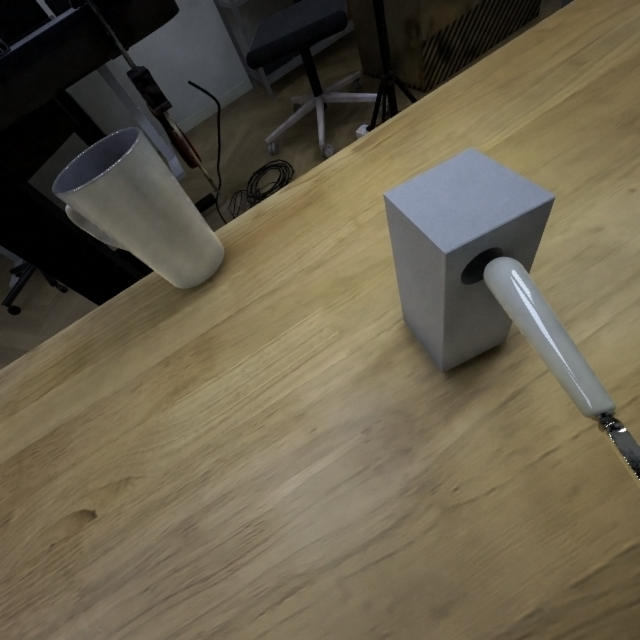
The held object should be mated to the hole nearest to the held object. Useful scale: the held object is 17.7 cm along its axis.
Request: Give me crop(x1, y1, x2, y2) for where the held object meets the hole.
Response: crop(400, 170, 640, 410)
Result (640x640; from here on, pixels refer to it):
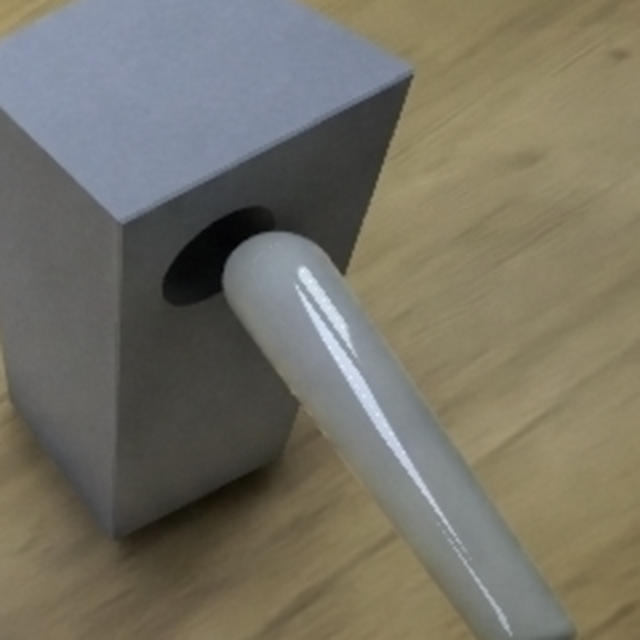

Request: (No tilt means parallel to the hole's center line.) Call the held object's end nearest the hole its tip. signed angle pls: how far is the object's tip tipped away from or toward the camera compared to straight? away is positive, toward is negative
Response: +4°

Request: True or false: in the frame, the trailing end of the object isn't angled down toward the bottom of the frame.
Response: False

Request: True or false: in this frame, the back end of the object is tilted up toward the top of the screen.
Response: False

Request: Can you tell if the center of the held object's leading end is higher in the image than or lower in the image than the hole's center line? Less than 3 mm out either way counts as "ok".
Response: higher
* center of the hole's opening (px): [218, 258]
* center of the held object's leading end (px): [250, 244]
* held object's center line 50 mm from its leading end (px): [471, 554]
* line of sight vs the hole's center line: 61°
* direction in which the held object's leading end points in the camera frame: [-0.18, -0.80, 0.57]
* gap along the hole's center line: 2.5 mm
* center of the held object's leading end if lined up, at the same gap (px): [229, 268]
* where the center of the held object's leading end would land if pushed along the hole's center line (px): [239, 234]
